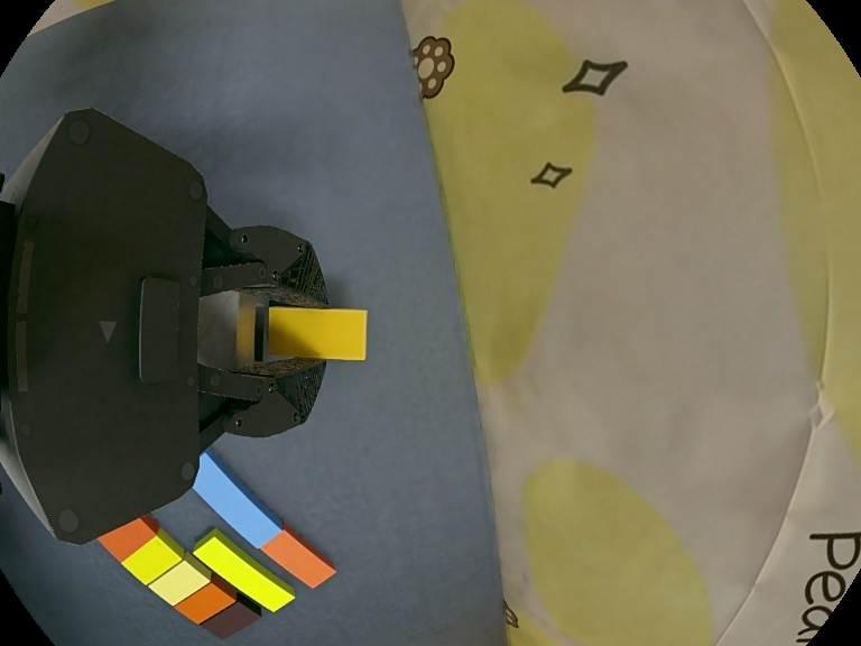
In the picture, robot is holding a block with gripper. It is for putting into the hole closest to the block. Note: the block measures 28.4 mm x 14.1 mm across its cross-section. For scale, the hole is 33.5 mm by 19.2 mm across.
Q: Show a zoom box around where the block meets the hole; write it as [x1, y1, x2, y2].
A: [210, 240, 390, 420]
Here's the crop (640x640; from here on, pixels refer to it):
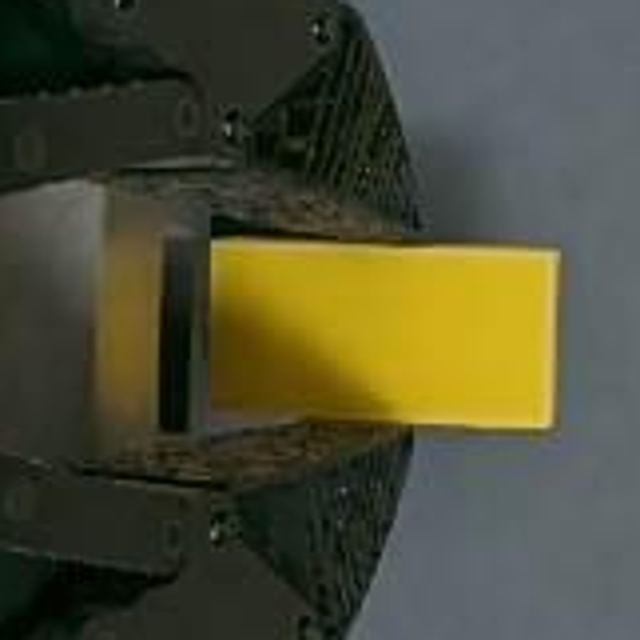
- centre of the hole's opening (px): (175, 339)
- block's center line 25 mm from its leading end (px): (361, 329)
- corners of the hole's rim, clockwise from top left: (164, 232), (195, 239), (188, 435), (157, 447)
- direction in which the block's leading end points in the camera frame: [-0.99, -0.04, -0.14]
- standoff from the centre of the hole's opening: 6.2 mm
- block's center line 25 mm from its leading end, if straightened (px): (363, 330)
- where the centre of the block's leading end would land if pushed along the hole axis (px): (186, 321)

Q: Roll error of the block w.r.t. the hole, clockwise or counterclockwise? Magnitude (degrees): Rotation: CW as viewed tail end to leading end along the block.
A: 5 degrees counterclockwise

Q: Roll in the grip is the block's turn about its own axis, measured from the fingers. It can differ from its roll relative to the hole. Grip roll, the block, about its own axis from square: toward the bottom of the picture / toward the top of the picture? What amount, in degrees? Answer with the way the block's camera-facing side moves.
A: 5 degrees down

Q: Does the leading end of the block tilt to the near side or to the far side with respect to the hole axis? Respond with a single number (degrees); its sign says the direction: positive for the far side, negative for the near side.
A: 4

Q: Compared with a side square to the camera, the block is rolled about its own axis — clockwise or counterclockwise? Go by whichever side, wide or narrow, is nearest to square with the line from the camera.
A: counterclockwise

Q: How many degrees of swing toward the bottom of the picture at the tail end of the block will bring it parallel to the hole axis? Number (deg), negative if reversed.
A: 0

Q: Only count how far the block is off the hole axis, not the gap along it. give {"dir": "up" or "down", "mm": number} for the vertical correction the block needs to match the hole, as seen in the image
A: {"dir": "down", "mm": 3.0}

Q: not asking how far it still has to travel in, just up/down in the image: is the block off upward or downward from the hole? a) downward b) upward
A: b

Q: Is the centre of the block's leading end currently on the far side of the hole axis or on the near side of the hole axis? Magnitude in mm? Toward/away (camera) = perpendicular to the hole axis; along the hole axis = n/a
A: Can't tell exactly from this view: somewhere between 1.0 mm to the far side and 12.0 mm to the far side. A closer look or another angle would help.
